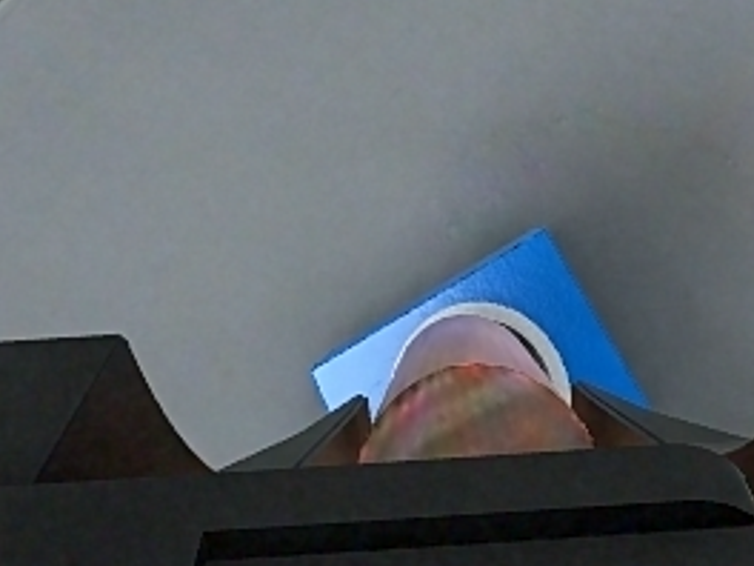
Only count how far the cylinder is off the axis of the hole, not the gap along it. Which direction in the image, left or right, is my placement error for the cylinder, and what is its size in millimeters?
Left, 4.2 mm
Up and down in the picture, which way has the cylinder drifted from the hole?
Up
